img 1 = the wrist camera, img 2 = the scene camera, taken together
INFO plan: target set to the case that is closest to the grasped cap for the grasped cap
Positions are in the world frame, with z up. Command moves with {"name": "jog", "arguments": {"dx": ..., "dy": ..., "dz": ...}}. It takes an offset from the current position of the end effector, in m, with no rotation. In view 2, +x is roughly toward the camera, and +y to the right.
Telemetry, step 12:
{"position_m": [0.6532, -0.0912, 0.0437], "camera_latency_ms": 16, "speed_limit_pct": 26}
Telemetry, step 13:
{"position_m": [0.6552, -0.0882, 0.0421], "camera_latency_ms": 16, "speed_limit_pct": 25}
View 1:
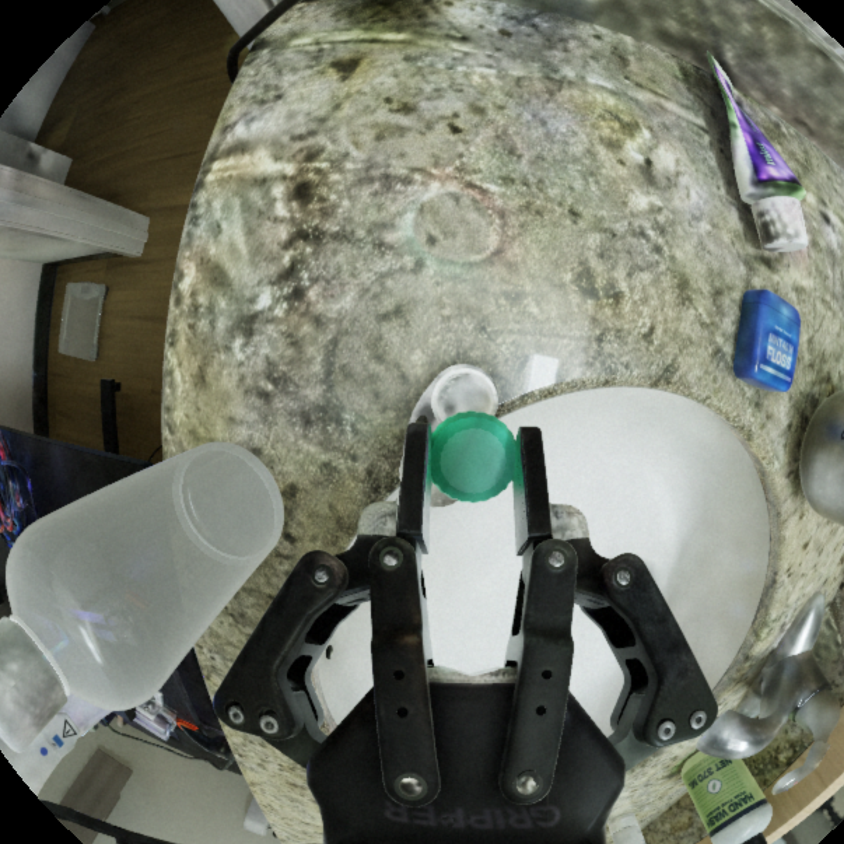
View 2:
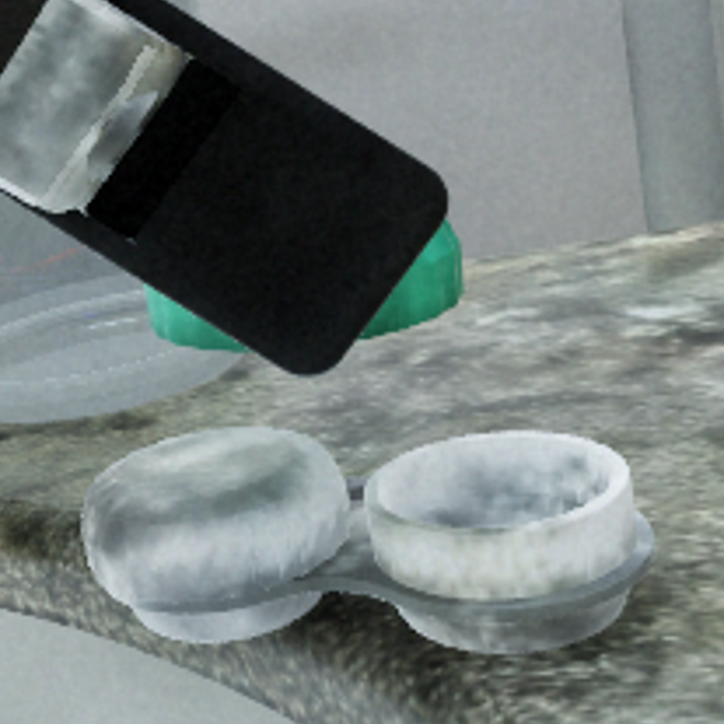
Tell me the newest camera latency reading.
16 ms

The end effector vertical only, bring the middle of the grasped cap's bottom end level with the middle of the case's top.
{"name": "jog", "arguments": {"dx": 0.0000, "dy": 0.0000, "dz": -0.0228}}

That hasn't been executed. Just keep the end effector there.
{"name": "jog", "arguments": {"dx": 0.0000, "dy": 0.0000, "dz": 0.0000}}
